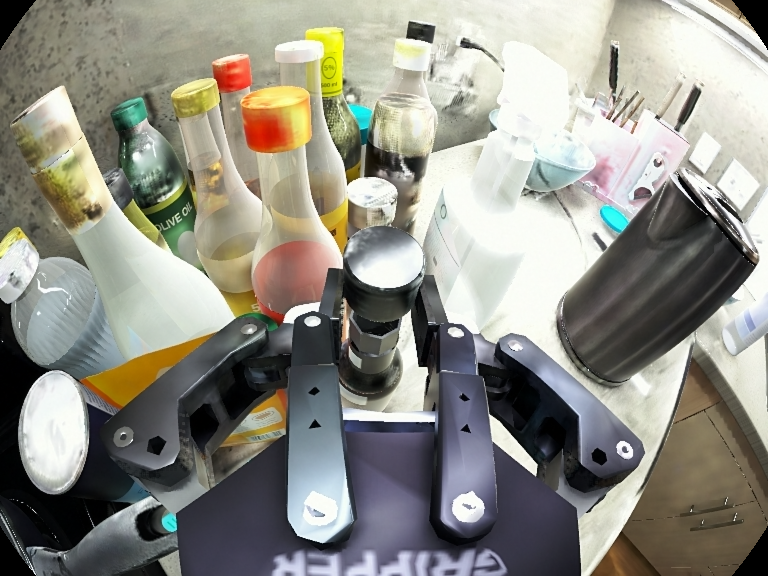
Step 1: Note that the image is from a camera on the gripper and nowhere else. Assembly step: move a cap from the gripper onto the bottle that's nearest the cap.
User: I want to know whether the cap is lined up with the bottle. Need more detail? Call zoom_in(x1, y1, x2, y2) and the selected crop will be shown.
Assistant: zoom_in(310, 240, 460, 390)
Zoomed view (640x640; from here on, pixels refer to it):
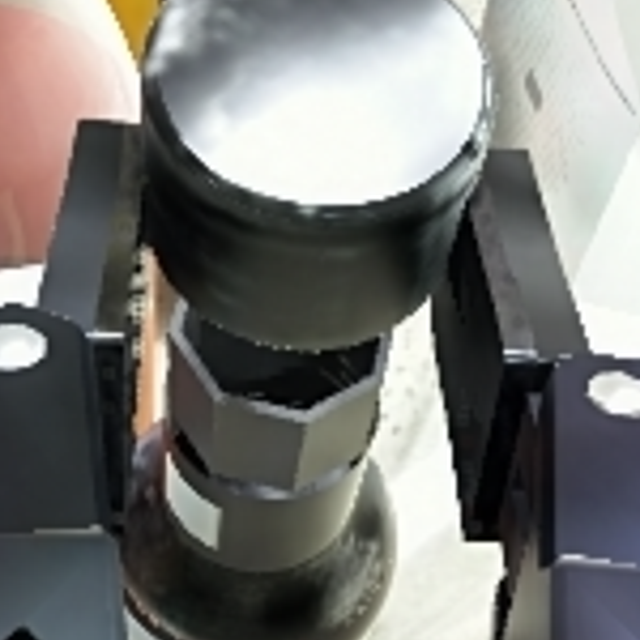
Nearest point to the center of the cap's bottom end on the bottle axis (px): [302, 201]
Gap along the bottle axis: 2.44 cm
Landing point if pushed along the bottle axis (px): [284, 325]
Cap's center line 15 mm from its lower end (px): [310, 125]
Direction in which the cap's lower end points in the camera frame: [-0.08, 0.53, 0.84]
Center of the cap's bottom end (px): [299, 208]
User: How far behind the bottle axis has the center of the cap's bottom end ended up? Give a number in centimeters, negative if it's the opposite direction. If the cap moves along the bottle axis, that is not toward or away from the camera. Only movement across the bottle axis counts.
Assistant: -0.10
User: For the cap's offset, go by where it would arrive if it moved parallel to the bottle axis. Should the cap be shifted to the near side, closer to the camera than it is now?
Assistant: No
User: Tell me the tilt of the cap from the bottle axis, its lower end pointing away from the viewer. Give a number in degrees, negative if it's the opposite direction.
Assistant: +3
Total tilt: 3 degrees
